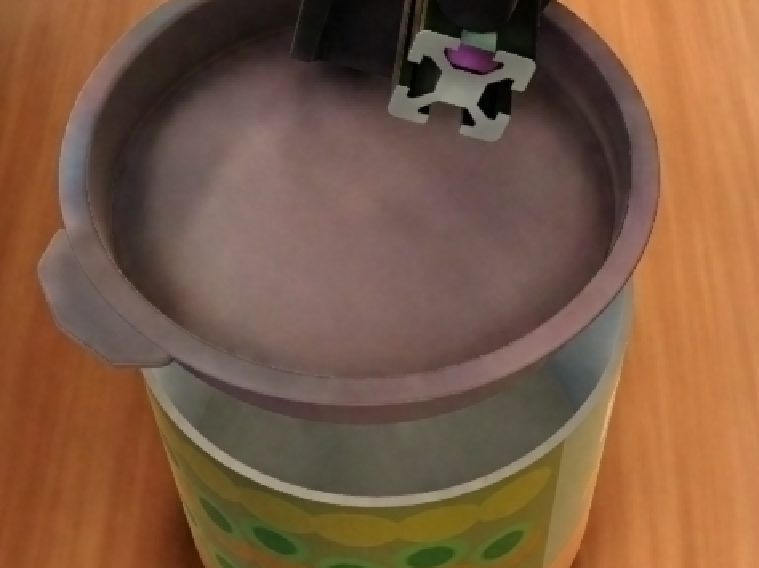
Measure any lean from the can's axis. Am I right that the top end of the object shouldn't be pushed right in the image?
Yes
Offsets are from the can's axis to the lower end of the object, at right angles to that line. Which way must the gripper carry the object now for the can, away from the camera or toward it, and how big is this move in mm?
Toward the camera, 0.8 mm.
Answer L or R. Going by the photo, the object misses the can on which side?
L
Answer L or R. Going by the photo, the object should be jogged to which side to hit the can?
R
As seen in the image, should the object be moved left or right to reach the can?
Right
